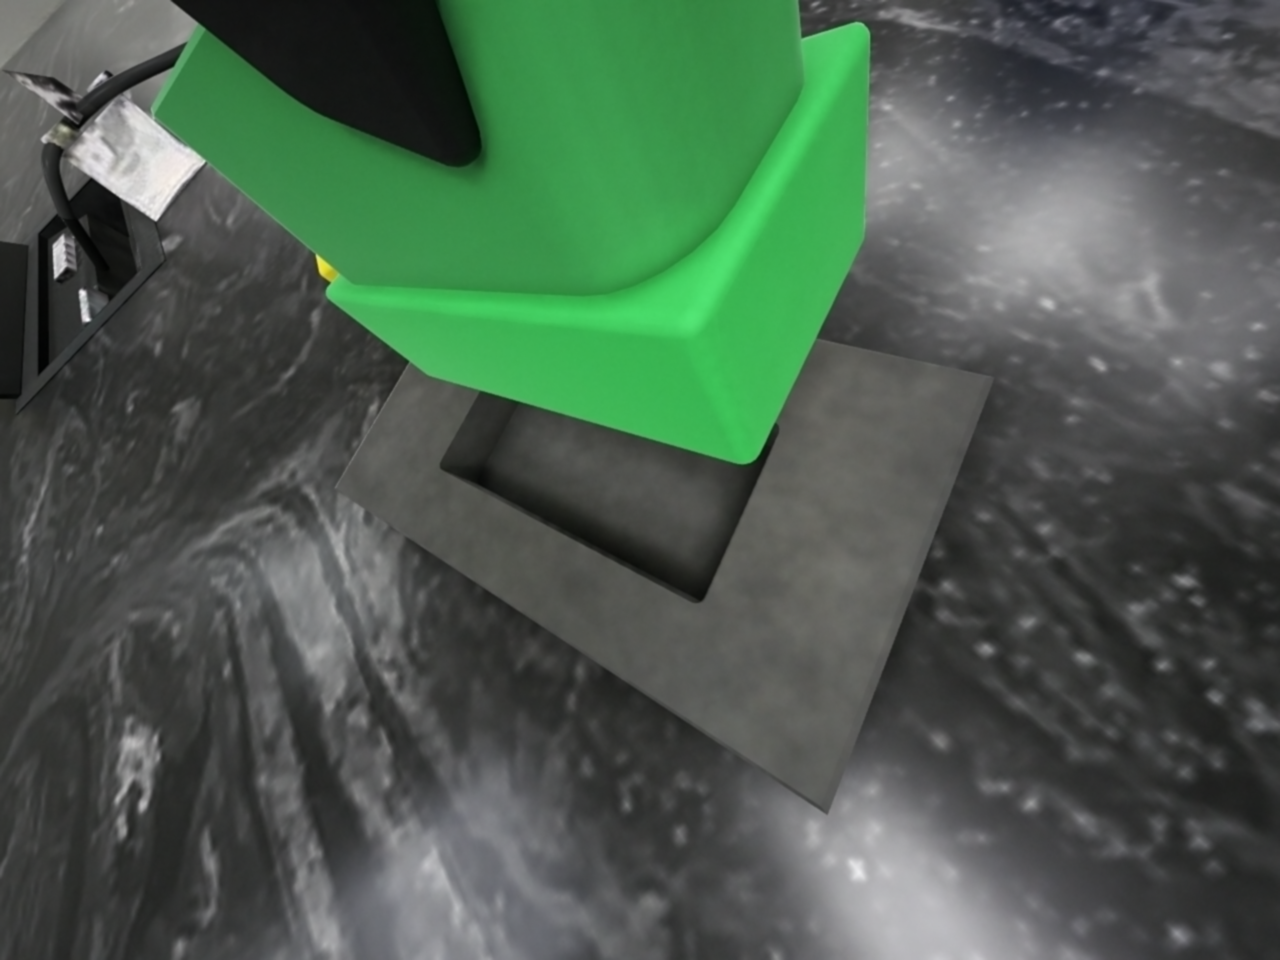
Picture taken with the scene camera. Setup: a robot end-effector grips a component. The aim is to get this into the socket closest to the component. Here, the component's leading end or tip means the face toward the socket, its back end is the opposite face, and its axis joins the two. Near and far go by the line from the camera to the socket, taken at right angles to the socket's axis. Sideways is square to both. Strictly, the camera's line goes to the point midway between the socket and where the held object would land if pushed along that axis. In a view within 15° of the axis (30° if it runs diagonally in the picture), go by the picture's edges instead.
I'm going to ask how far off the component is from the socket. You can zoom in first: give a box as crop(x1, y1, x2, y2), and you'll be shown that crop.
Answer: crop(270, 70, 1030, 830)
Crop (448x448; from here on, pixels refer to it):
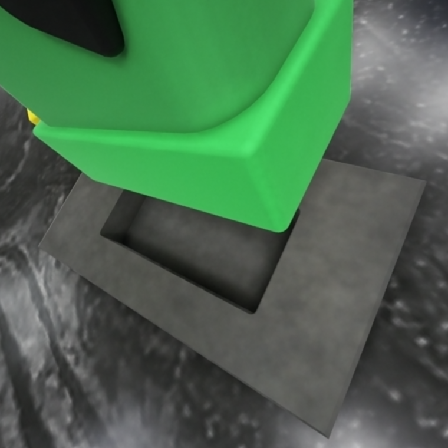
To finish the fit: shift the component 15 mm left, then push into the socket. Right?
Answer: No. Swing the component's back end 12° towards the camera, pivoting on its leading end. Then make that move, and guide it straight in.
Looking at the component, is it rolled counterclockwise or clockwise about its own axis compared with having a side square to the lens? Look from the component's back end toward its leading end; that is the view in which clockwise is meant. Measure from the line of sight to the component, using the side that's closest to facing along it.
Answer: counterclockwise
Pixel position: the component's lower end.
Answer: (191, 147)
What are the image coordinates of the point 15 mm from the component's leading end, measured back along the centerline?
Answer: (154, 91)
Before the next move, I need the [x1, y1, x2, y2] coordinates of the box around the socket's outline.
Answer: [98, 159, 302, 316]
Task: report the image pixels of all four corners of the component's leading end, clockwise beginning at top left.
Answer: (146, 105), (352, 95), (284, 235), (91, 180)
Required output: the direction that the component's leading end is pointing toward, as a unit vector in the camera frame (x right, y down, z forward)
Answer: [0.41, 0.44, 0.80]
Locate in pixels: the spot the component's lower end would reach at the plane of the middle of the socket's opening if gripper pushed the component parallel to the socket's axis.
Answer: (220, 192)
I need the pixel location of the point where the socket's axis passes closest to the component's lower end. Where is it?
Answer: (146, 189)
